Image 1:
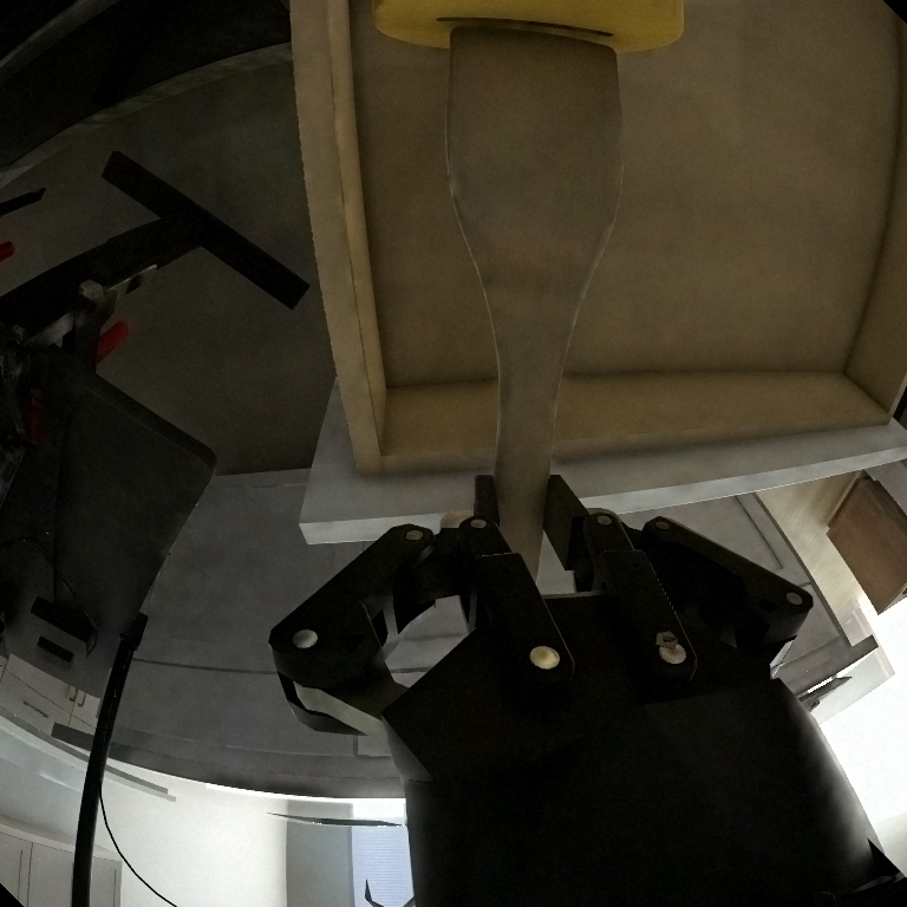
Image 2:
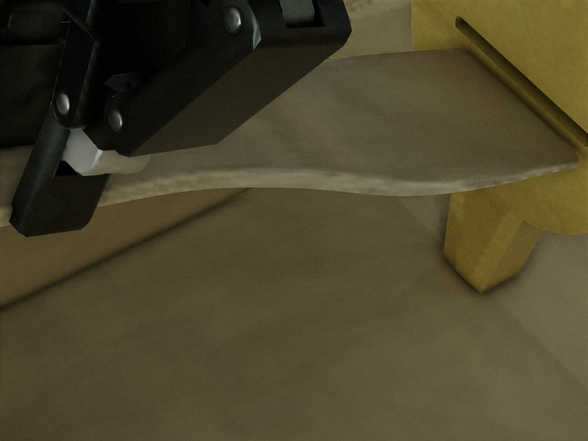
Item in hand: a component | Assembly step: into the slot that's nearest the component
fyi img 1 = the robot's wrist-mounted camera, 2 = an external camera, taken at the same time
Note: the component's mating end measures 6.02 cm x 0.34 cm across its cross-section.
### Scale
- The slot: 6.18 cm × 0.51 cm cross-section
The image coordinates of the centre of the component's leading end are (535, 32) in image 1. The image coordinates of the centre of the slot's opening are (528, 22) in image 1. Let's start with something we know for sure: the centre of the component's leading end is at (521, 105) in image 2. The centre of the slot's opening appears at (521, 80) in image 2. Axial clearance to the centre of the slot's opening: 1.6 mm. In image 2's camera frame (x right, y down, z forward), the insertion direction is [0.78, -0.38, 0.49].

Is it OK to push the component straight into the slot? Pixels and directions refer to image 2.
No. Swing the component's rear end 12° toward the bottom of the picture and 11° to the far side, pivoting on its leading end. Turn it 3° clockwise, as seen from its rear end. Move the component 7.0 mm toward the top of the picture and 3.1 mm to the near side. Then guide it straight in.
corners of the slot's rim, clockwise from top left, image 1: (436, 17), (615, 34), (609, 37), (435, 21)
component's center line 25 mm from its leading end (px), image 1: (537, 87)
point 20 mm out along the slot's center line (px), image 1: (529, 72)
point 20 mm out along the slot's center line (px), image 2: (472, 103)
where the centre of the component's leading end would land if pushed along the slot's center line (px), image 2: (525, 103)
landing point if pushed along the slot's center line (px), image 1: (535, 28)
